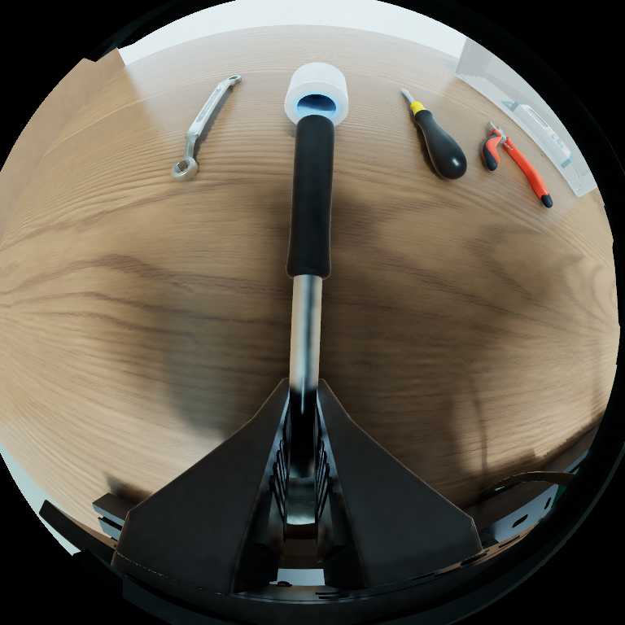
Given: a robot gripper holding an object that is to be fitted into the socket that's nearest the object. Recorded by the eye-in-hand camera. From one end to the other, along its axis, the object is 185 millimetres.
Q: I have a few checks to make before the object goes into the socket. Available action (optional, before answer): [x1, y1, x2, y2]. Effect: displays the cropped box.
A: [220, 50, 390, 220]
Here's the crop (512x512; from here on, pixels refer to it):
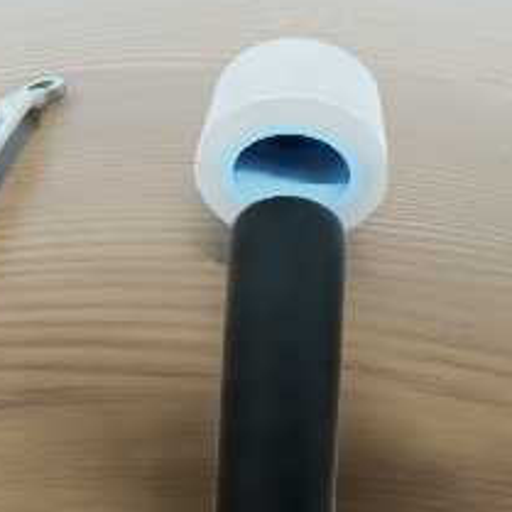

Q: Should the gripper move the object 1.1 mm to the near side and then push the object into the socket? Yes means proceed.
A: No. Swing the object's back end 5° to the near side, pivoting on its leading end. Then make that move, and guide it straight in.
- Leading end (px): [289, 221]
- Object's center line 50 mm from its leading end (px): [275, 447]
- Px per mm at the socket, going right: 5.5
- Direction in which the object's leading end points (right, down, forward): [0.04, -0.99, 0.09]
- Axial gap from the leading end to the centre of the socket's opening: 16.1 mm
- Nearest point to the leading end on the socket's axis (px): [288, 216]
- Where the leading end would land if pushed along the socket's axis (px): [292, 178]
